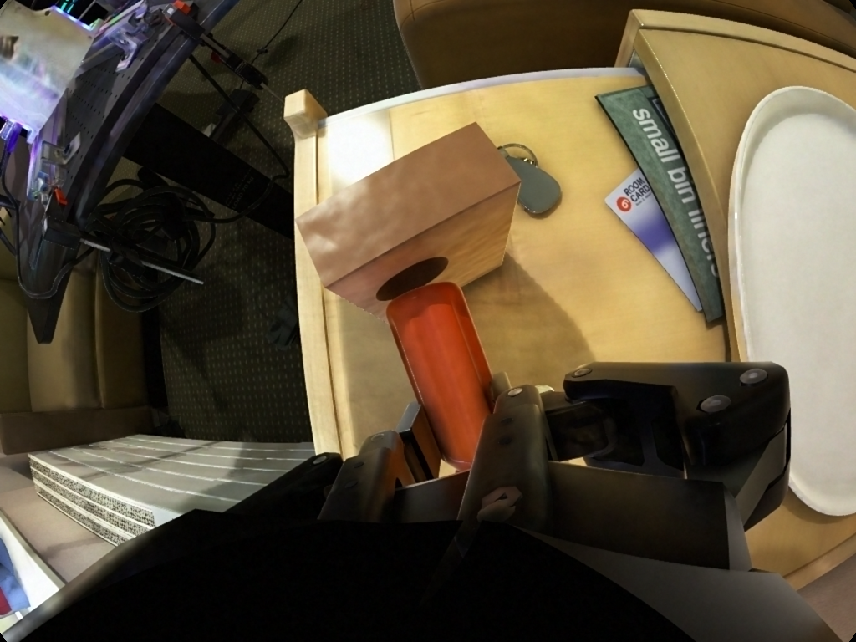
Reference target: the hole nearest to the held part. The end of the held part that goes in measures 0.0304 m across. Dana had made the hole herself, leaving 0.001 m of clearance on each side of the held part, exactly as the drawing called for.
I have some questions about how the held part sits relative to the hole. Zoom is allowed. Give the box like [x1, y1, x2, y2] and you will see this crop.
[320, 220, 620, 520]
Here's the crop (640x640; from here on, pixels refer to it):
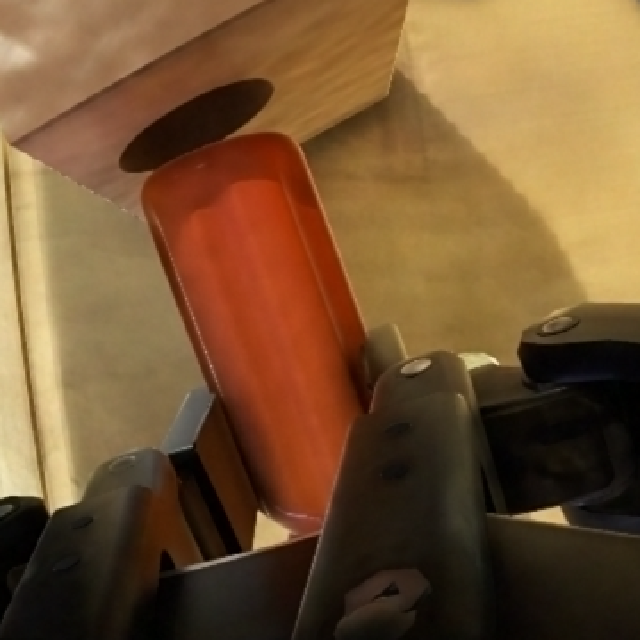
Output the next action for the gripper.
Tilt the held part's rear end 9° to the right and 6° nearer to the camera, pivoting on its leading end. Shift the held part 0.003 m further from the camera. Then slide it straight in.
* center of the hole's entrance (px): [197, 128]
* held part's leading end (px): [212, 154]
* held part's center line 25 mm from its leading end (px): [259, 285]
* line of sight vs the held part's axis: 81°
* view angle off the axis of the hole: 73°
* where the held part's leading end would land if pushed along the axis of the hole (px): [195, 123]
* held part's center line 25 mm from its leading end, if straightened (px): [278, 276]
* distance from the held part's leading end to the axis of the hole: 0.003 m
